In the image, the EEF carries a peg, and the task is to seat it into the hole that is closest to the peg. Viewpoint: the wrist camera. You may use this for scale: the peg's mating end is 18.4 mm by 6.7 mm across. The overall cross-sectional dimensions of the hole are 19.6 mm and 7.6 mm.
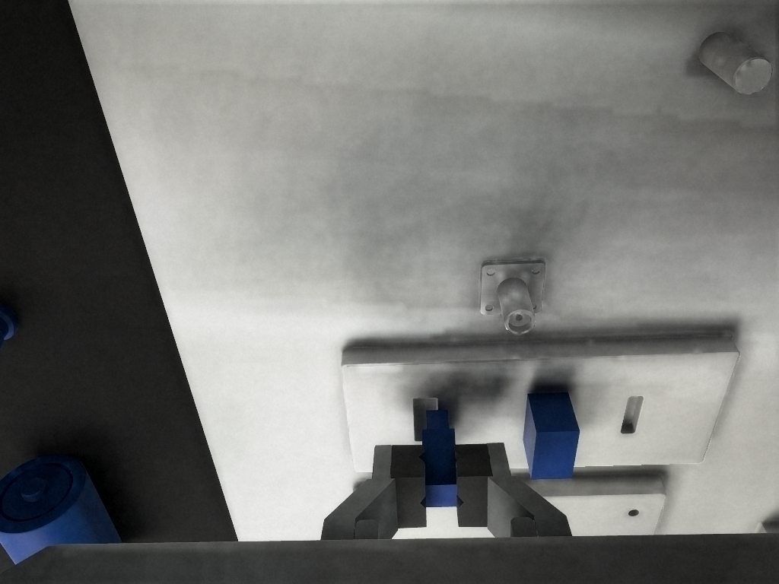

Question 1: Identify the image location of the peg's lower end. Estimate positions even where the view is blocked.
(437, 430)
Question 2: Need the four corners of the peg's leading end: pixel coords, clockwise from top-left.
(426, 410), (447, 409), (449, 450), (428, 451)
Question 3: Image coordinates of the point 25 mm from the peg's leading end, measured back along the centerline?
(441, 495)
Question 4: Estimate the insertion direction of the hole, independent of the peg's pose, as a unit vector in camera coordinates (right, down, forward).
[0.01, -0.59, 0.81]
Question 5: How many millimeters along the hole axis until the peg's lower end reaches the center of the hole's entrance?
1.3 mm
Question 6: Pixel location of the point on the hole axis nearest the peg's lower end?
(425, 423)
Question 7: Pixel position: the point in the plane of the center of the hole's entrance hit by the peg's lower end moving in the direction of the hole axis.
(437, 427)
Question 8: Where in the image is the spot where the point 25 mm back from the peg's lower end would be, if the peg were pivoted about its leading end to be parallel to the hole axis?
(442, 497)
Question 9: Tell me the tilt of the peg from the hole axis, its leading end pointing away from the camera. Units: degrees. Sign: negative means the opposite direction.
2
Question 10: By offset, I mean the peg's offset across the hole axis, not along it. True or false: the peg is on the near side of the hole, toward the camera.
False
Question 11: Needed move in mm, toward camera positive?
3.7 mm
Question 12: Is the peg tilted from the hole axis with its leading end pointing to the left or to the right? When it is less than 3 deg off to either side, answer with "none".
none
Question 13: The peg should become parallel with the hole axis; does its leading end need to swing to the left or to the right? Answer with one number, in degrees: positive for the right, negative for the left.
-1
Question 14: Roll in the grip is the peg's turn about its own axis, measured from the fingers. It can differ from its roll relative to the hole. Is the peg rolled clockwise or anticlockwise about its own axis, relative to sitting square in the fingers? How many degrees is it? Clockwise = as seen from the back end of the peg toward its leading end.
Anticlockwise, 1 deg
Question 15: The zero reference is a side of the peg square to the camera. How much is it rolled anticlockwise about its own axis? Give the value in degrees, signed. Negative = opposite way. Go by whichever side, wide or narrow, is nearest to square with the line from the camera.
0
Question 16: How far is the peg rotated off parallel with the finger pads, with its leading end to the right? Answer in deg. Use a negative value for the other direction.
0
